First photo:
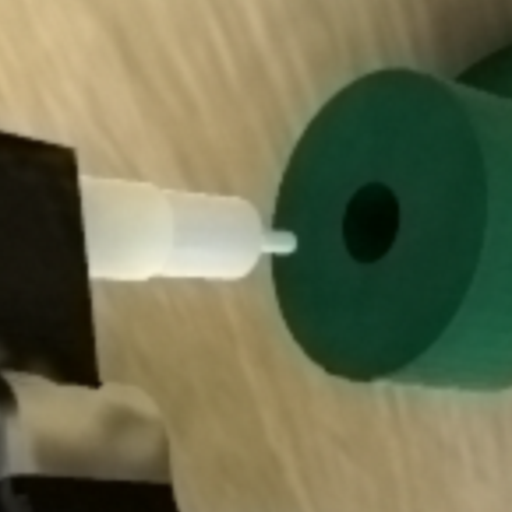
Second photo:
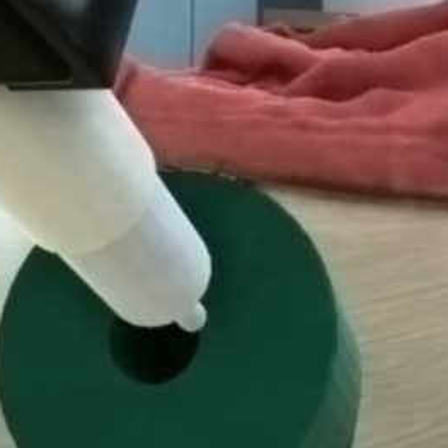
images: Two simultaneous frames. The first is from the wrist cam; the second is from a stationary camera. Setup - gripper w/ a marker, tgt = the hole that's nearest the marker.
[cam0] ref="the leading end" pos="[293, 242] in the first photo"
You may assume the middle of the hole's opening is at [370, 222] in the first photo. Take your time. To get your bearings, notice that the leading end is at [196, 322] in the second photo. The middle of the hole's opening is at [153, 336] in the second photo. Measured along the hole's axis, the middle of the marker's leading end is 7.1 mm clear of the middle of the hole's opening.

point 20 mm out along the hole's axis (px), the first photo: [249, 197]
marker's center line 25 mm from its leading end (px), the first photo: [142, 231]
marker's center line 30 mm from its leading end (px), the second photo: [54, 150]
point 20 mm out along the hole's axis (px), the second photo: [74, 278]
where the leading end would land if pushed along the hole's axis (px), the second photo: [216, 341]
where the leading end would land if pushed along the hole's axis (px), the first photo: [334, 250]
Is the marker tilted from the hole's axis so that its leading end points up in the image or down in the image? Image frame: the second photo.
down
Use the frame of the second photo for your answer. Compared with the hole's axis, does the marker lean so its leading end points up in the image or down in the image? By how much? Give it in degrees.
down, 7.9 degrees
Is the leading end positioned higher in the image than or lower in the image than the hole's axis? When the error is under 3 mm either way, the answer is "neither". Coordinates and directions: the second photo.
neither
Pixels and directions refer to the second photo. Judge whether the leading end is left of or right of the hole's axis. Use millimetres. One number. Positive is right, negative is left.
6.9
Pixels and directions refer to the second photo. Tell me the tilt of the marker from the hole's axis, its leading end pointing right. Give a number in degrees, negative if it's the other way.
0.9
